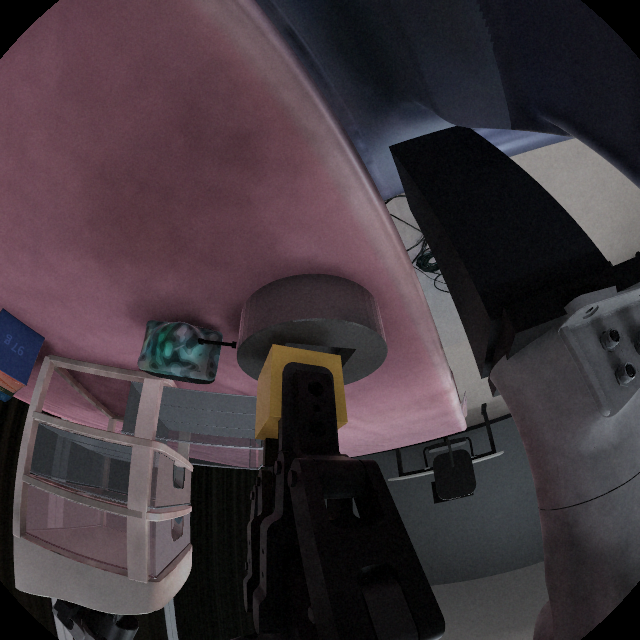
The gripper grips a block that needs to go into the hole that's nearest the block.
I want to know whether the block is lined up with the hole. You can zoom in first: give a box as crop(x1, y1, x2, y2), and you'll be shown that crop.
crop(190, 260, 380, 450)
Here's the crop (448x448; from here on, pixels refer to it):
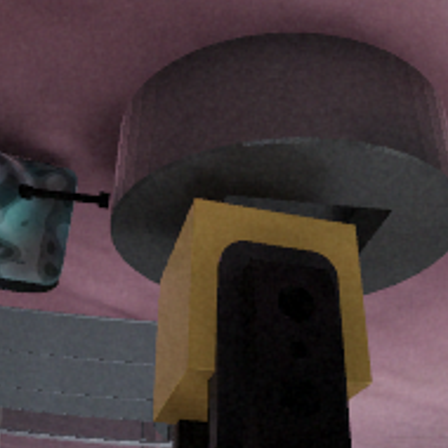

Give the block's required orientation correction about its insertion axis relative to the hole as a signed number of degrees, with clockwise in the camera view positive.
-6°

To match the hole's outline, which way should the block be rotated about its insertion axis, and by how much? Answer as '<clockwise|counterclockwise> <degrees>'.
counterclockwise 6

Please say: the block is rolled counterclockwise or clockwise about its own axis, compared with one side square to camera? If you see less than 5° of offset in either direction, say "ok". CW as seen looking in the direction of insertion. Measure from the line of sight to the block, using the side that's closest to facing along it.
clockwise

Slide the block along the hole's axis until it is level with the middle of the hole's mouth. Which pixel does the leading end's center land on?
(250, 208)

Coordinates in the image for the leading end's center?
(251, 254)

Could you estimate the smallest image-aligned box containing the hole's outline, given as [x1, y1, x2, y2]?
[199, 194, 392, 280]

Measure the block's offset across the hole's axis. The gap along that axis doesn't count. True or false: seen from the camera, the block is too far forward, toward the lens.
True

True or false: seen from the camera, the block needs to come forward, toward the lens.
False

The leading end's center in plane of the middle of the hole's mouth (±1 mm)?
no

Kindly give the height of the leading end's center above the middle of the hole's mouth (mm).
11.2 mm

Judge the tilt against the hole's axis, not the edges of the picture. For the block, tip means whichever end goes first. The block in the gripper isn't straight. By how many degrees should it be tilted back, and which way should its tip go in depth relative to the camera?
4°, tip toward the camera

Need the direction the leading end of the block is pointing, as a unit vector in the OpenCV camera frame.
[-0.05, -0.77, 0.64]

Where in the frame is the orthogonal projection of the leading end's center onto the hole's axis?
(291, 286)
